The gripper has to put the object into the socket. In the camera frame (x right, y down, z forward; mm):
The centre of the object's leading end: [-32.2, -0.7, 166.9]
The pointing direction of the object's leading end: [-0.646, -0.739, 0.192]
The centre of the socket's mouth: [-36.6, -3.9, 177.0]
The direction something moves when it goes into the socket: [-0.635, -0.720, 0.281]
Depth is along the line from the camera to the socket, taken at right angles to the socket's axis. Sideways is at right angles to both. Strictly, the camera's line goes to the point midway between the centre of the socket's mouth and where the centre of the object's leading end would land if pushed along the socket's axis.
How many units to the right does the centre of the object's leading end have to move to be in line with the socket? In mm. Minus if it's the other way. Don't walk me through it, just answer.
0.1
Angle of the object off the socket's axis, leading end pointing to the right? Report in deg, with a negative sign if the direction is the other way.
-1
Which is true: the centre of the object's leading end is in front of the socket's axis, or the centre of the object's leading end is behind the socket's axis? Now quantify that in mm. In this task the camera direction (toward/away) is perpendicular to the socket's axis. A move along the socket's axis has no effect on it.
In front, 8.3 mm
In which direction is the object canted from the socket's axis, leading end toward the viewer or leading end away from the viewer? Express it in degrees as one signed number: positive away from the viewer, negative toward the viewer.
-5
